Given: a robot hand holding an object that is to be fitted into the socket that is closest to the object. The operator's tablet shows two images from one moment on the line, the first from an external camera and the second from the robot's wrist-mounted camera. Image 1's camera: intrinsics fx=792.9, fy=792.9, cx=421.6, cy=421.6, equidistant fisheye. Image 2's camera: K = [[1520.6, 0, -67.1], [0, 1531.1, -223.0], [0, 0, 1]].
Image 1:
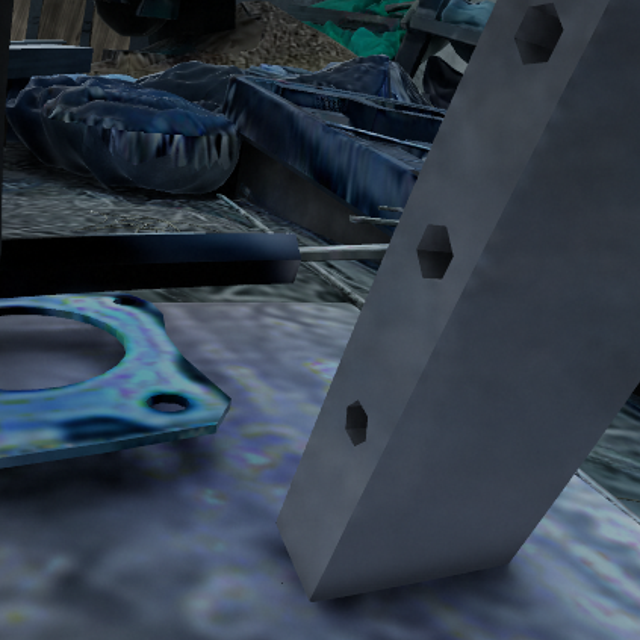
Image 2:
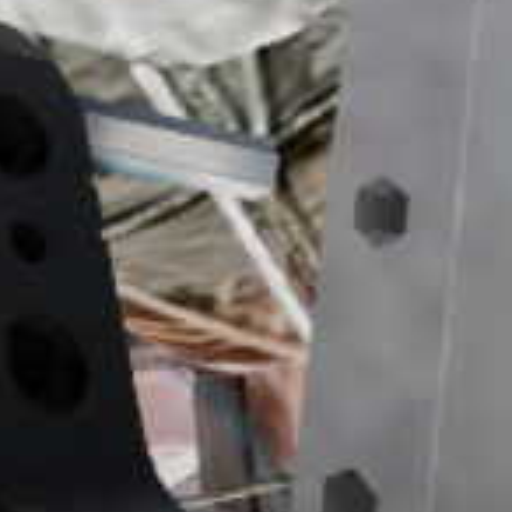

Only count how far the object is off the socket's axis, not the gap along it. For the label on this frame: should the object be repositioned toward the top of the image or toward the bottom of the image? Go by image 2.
Bottom
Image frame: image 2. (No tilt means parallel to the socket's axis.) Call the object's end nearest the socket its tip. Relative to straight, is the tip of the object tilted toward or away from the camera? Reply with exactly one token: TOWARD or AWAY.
TOWARD
